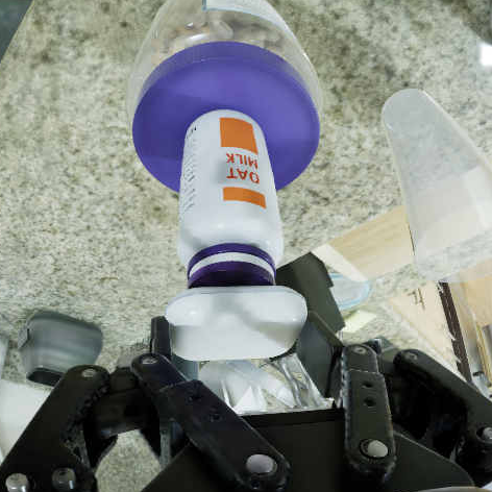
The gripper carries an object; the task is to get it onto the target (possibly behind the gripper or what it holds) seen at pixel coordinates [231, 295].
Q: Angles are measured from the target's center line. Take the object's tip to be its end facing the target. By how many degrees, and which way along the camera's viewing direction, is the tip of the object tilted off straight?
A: 4° away from the camera

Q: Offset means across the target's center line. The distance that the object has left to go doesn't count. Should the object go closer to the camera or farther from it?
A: Closer

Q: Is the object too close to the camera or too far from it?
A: Too far

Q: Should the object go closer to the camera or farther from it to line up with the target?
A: Closer

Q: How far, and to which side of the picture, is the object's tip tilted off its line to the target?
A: 5° to the left

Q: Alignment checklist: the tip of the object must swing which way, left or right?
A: right

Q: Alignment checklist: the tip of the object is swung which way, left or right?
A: left
